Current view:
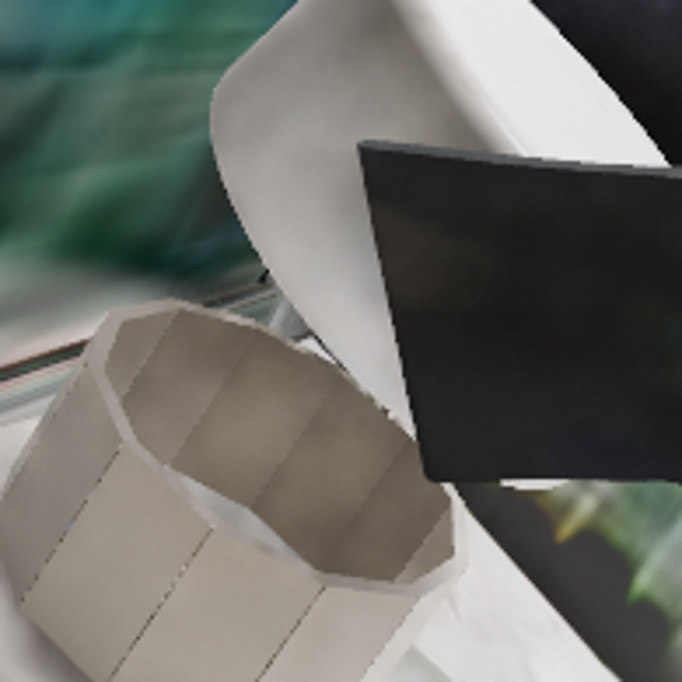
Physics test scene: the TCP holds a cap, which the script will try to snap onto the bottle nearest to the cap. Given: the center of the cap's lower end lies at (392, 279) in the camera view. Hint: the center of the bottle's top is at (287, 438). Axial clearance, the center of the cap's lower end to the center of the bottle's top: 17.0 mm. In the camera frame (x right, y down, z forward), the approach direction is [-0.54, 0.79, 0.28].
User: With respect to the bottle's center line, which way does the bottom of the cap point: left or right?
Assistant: Left
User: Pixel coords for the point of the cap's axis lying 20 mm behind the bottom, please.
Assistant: (577, 123)
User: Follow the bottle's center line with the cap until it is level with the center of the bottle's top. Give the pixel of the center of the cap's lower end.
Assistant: (285, 437)
